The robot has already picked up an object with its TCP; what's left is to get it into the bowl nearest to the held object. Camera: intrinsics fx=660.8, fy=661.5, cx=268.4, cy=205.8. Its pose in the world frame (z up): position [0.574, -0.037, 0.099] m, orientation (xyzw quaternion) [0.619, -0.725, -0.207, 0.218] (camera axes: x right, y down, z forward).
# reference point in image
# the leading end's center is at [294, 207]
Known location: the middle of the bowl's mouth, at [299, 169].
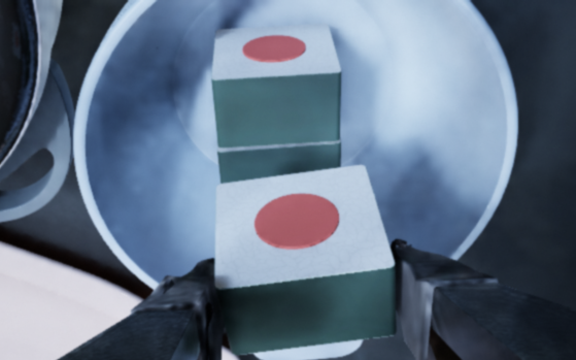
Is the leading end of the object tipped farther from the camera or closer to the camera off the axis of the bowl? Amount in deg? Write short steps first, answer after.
Leading end at [294, 207]
30 mm back along its center line: [305, 293]
If it were straight, that would be at [307, 288]
The difference has a component of 4.6 px farther from the camera
At about 3.54 px/mm, that's 4.6 / 3.54 = 1.3 mm
Its tail end leans asin(1.3 / 30) = 2° that way, so its leading end points closer to the camera
=> 2° closer
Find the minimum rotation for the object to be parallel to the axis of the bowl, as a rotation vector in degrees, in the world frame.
[1, 3, 0]
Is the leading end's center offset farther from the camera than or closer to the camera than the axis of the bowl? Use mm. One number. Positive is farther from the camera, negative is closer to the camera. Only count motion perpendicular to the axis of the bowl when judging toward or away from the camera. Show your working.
Leading end at [294, 207], bowl at [299, 169]
Gap along the axis ≈ 17.9 mm
Pushed straight in, it lands at [288, 169]
Its miss has a component of 1.8 px closer to the camera
Scale that way ≈ 3.16 px/mm
Offset = 1.8 / 3.16 = 0.6 mm
=> -0.6
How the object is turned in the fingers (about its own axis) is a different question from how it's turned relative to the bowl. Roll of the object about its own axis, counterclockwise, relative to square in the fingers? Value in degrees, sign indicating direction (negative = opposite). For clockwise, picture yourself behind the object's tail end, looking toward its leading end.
5
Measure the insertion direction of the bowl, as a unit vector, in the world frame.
[0.00, 0.00, -1.00]
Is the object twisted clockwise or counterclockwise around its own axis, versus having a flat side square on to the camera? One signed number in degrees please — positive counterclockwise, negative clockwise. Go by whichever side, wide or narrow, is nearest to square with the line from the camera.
0
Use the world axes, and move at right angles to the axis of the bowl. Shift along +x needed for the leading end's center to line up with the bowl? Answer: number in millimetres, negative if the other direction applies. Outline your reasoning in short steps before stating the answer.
Move right ≈ 2.9 mm, along [0.03, -1.00, 0.00]
Move farther from the camera ≈ 0.6 mm, along [-1.00, -0.03, 0.00]
x: 2.9 × 0.03 + 0.6 × -1.0 = -0.5 mm
=> -0.5
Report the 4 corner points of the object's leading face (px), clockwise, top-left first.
[215, 183], [365, 163], [368, 228], [229, 246]
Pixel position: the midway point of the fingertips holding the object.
[303, 260]
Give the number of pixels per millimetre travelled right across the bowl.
3.7
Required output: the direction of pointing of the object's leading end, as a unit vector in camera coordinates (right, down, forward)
[-0.05, -0.61, 0.79]
